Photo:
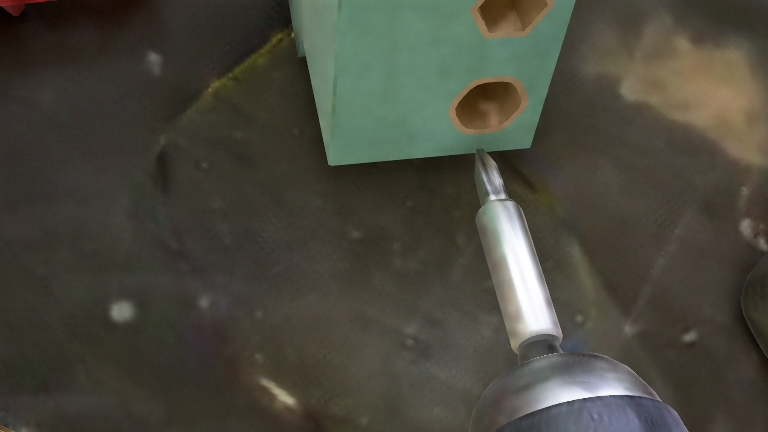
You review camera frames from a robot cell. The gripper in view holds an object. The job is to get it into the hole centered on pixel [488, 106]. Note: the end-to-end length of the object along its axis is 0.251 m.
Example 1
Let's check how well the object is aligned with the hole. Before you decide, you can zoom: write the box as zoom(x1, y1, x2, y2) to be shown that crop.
zoom(370, 60, 600, 290)
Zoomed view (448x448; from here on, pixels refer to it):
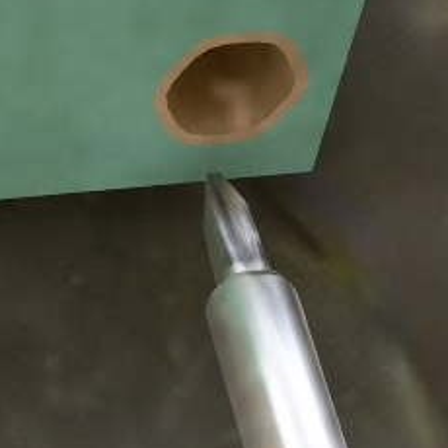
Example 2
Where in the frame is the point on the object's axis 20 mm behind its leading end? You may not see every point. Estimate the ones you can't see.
(255, 312)
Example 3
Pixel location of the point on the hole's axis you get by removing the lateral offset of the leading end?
(236, 105)
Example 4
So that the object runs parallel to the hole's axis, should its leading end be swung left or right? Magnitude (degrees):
1° left
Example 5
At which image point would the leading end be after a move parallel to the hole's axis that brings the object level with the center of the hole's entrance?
(206, 158)
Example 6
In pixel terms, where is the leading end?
(211, 174)
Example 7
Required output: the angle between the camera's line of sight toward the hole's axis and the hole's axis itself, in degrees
49
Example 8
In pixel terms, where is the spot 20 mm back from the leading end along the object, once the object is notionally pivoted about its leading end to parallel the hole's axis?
(260, 318)
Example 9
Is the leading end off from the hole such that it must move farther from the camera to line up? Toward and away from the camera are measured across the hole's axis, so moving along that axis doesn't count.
no
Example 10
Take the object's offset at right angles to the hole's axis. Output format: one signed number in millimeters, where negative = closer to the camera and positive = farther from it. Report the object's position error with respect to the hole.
9
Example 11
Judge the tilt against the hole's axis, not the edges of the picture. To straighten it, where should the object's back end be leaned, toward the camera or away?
It should be leaned away from the camera.
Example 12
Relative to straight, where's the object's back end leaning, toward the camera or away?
It's leaning toward the camera.
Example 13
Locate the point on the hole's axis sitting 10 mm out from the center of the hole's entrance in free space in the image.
(256, 159)
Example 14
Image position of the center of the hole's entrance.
(230, 89)
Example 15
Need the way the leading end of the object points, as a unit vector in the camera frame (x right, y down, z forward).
[-0.16, -0.75, 0.64]
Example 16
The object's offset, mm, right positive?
-5 mm
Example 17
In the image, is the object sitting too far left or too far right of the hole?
Left
